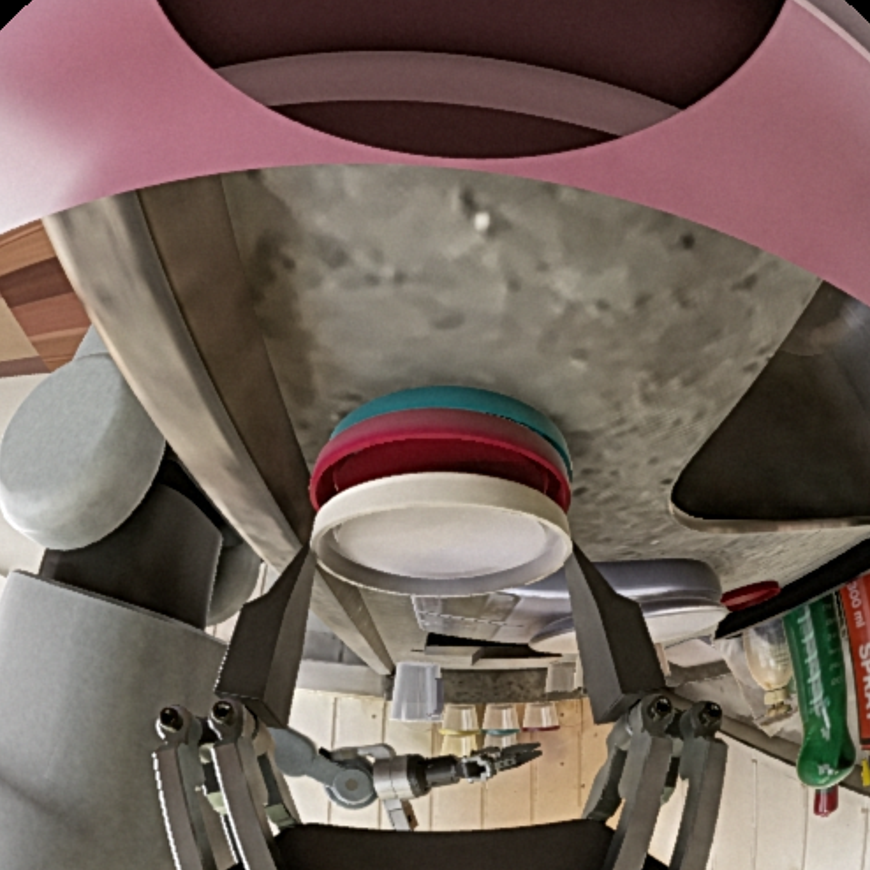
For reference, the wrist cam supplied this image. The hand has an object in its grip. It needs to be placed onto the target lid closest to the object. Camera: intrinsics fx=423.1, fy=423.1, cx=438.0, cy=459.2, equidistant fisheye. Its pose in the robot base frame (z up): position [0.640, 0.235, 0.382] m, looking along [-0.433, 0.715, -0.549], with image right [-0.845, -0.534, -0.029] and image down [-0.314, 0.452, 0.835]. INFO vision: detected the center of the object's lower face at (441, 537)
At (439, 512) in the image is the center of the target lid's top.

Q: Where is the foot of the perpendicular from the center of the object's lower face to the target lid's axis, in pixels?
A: (439, 527)
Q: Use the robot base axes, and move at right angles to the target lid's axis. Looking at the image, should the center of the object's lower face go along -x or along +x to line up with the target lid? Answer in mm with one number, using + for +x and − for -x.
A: 4.6
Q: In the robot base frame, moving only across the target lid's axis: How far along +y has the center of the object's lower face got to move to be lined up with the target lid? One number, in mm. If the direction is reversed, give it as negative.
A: -6.1
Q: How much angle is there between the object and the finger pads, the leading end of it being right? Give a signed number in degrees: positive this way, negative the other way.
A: 0
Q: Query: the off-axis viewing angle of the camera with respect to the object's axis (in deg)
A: 67 deg
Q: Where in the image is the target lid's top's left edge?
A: (312, 506)
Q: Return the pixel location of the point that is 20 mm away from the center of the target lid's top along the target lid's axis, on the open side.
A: (438, 573)
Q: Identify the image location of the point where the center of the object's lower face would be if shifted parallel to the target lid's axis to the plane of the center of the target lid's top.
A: (441, 522)
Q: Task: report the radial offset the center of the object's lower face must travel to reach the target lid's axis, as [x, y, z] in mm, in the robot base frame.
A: [4.6, -6.1, 0.0]
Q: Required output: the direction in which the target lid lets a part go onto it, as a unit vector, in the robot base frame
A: [0.00, 0.00, -1.00]
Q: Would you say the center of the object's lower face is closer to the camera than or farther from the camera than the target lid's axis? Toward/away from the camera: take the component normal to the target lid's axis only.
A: farther
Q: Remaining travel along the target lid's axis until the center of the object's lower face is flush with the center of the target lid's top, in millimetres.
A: 5.4 mm
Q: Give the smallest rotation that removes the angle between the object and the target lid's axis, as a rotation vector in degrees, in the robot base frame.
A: [-1, 1, 0]
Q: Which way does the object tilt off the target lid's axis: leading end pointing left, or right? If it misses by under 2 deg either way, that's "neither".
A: neither
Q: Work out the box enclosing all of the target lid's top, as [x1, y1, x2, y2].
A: [310, 433, 571, 557]
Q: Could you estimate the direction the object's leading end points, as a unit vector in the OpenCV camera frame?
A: [0.00, -0.83, 0.56]
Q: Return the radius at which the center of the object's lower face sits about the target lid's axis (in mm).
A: 7.6 mm
